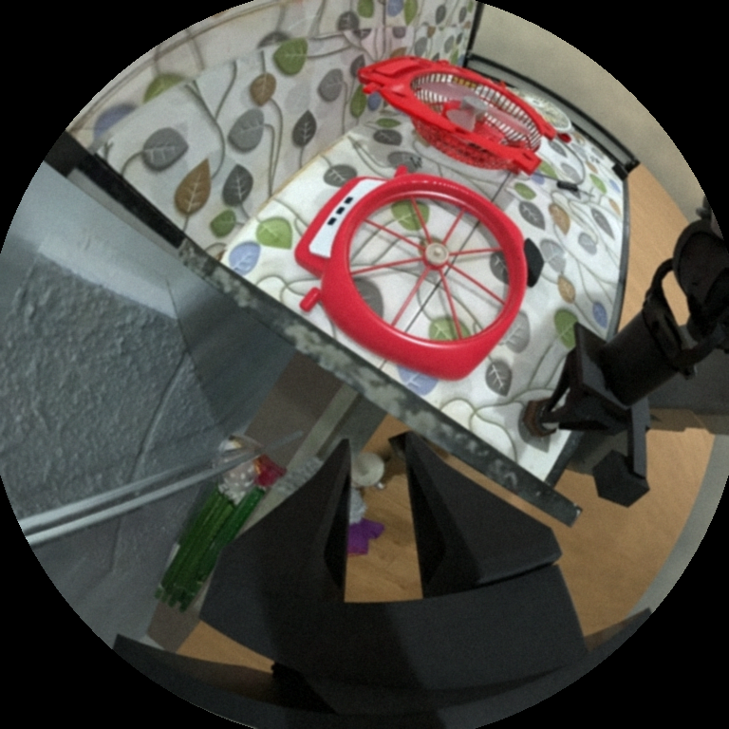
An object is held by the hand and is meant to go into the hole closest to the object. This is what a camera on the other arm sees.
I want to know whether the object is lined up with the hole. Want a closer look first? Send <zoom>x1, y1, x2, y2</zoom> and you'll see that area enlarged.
<zoom>500, 360, 600, 460</zoom>
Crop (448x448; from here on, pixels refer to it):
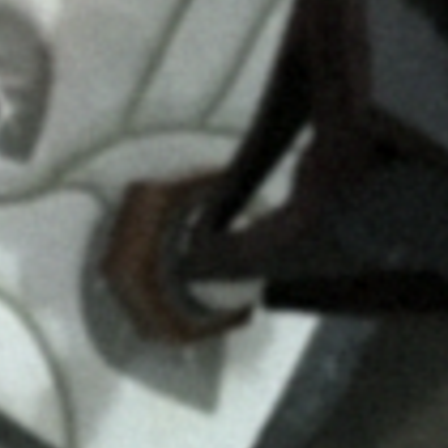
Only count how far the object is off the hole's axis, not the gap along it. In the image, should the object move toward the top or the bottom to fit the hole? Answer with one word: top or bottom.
bottom
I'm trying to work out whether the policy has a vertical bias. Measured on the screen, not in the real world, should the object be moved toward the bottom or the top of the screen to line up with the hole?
Bottom
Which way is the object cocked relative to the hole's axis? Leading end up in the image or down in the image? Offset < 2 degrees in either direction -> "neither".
Up
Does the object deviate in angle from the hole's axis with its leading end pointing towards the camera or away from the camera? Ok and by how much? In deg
Away, 7 degrees
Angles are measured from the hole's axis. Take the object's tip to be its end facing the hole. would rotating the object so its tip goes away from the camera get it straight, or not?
no
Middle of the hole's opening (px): (211, 256)
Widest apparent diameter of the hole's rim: 124 px
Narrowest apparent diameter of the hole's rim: 89 px
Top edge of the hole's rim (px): (220, 194)
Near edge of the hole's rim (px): (165, 250)
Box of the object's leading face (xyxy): [180, 187, 276, 305]
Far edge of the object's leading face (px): (274, 253)
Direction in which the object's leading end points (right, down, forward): [0.16, 0.04, 0.99]
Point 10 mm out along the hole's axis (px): (235, 259)
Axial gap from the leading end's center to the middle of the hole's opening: 4.3 mm
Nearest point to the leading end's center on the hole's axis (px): (221, 257)
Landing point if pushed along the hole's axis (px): (219, 245)
